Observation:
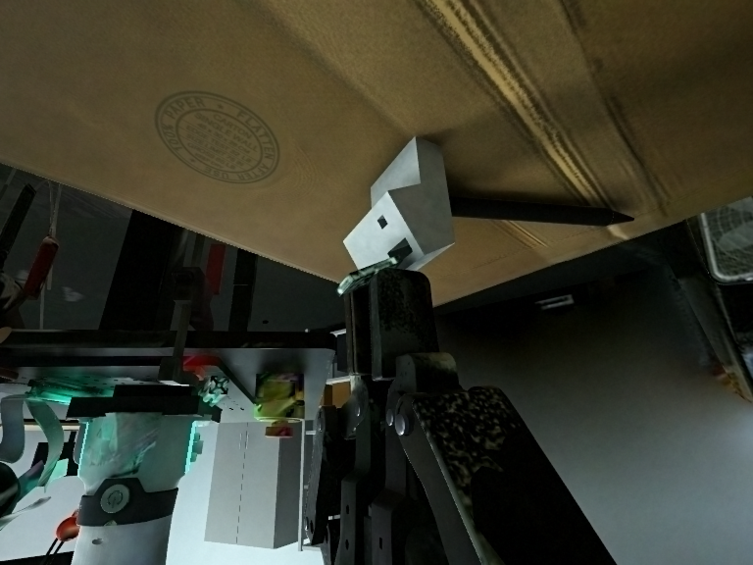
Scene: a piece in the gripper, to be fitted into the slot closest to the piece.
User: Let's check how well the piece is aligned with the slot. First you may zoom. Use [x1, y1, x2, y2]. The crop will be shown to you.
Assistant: [310, 200, 440, 330]
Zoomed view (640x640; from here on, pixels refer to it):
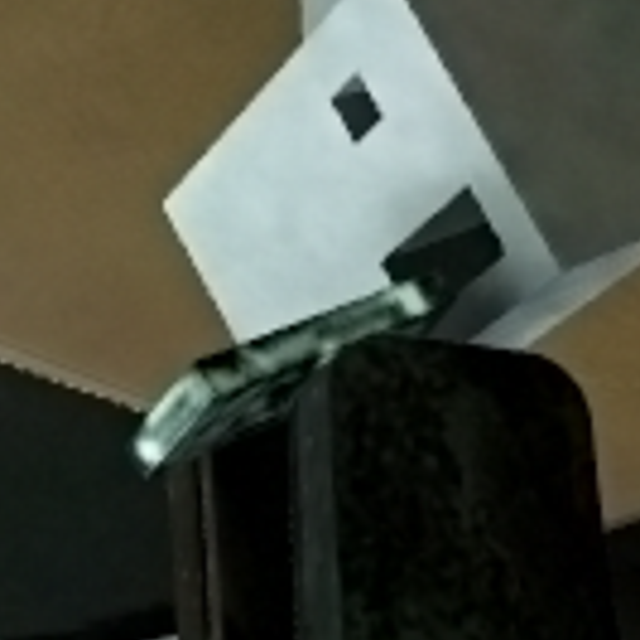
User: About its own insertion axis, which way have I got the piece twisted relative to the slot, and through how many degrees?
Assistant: Counterclockwise, through 11 degrees.
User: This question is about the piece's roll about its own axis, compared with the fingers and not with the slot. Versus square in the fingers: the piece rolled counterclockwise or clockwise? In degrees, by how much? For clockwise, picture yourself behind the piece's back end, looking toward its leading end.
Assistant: counterclockwise, 11°
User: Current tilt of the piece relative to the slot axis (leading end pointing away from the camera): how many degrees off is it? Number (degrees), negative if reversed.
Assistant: -6
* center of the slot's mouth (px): (441, 257)
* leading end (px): (426, 319)
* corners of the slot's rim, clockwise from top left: (379, 262), (468, 184), (507, 253), (416, 326)
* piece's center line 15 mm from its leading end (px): (271, 382)
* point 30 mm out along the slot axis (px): (142, 371)
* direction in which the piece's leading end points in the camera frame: [0.78, -0.33, 0.53]
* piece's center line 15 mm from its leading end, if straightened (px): (283, 377)
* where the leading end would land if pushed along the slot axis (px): (461, 305)
